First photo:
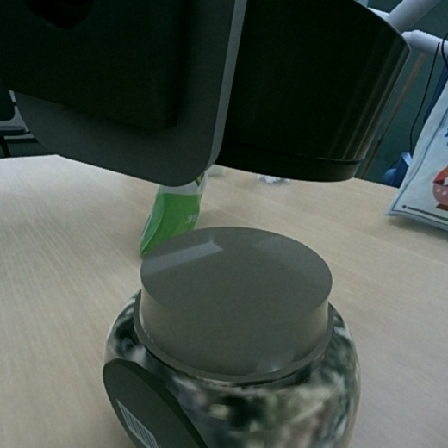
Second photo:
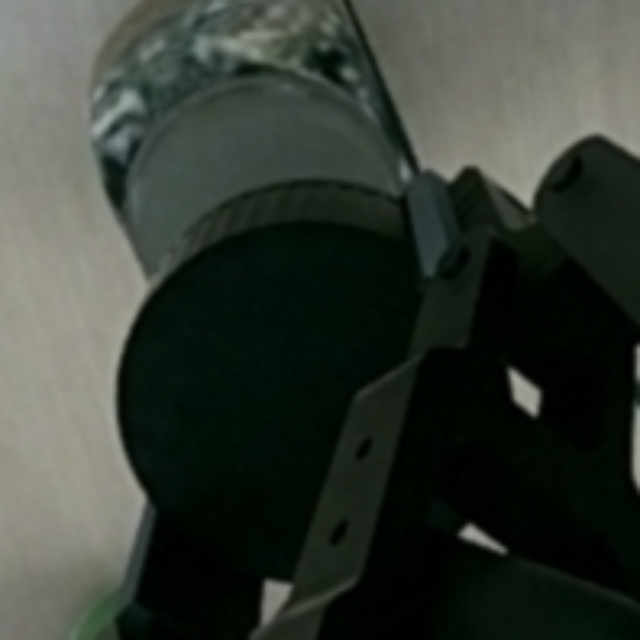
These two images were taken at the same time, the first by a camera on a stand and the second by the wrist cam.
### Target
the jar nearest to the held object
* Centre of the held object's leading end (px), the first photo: [216, 127]
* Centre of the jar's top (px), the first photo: [236, 263]
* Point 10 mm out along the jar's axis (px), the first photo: [238, 231]
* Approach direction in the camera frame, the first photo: [-0.05, 0.84, 0.54]
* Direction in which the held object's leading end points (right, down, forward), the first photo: [-0.24, 0.79, 0.56]
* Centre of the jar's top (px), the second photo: [269, 238]
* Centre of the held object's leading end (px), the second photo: [318, 350]
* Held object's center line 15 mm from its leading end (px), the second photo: [314, 396]
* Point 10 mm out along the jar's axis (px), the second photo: [272, 264]
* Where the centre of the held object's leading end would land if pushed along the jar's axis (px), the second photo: [298, 246]
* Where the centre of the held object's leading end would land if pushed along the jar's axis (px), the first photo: [215, 264]
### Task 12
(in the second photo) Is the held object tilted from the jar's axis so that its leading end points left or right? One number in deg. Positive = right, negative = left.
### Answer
+8
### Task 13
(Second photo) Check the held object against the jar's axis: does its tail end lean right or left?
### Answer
Left
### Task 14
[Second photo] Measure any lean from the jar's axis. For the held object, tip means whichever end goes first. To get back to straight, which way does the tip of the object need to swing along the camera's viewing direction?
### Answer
Toward the camera
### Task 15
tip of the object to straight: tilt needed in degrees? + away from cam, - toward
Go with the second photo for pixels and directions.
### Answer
-9°
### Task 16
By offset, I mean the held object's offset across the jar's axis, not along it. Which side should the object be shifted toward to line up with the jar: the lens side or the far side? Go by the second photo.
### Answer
the lens side
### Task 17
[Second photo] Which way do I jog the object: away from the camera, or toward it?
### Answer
toward
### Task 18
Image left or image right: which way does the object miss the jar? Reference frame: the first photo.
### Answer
Image left
